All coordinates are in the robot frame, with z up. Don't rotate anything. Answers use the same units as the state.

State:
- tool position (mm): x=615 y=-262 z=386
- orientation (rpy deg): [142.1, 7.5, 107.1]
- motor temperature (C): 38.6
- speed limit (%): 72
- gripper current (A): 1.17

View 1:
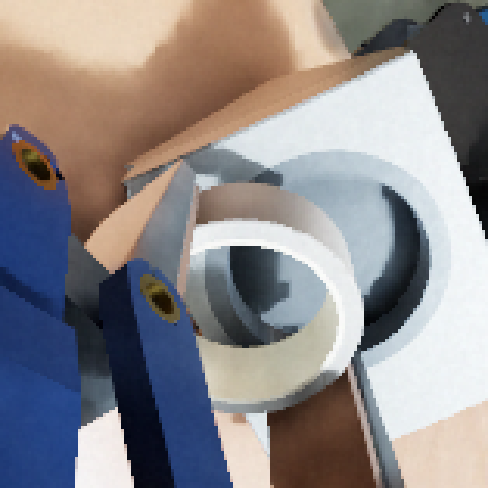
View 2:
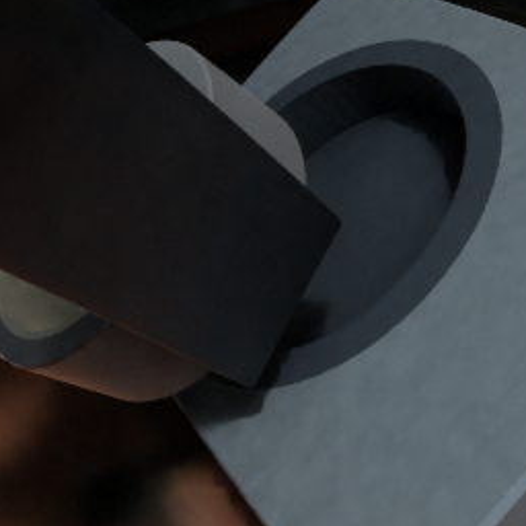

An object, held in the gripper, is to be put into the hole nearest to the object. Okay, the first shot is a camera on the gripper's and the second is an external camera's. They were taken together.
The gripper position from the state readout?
x=615 y=-262 z=386
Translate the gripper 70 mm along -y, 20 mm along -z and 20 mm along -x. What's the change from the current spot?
x=-20 y=-70 z=-20
